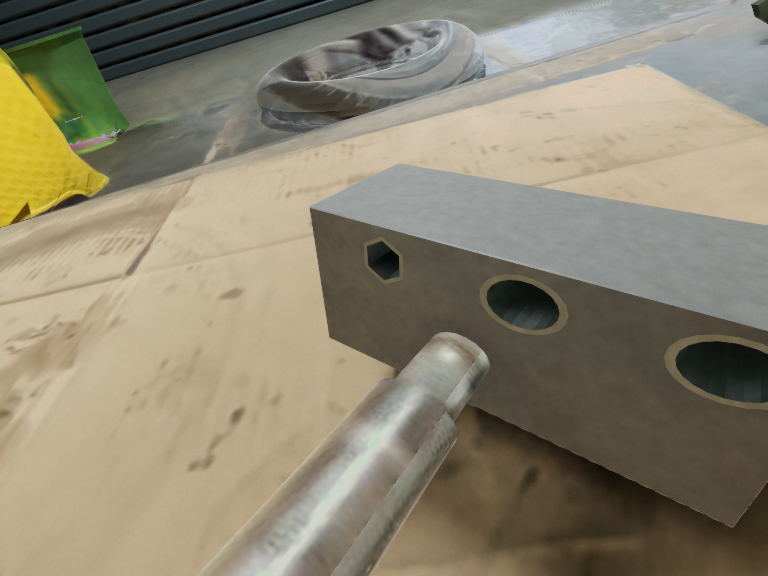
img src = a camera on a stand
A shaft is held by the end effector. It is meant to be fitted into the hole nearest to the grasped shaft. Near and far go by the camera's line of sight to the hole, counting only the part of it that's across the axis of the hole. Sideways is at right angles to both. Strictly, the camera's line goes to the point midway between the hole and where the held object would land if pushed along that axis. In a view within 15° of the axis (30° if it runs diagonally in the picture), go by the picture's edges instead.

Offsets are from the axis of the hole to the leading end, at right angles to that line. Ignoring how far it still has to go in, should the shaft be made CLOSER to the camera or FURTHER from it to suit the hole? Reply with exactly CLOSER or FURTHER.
FURTHER
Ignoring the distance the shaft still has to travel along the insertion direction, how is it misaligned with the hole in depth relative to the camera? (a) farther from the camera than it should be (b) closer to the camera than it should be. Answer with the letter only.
b
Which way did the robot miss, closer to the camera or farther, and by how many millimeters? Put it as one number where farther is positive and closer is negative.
-2.7 mm
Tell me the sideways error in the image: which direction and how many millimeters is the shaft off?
Left, 3.7 mm
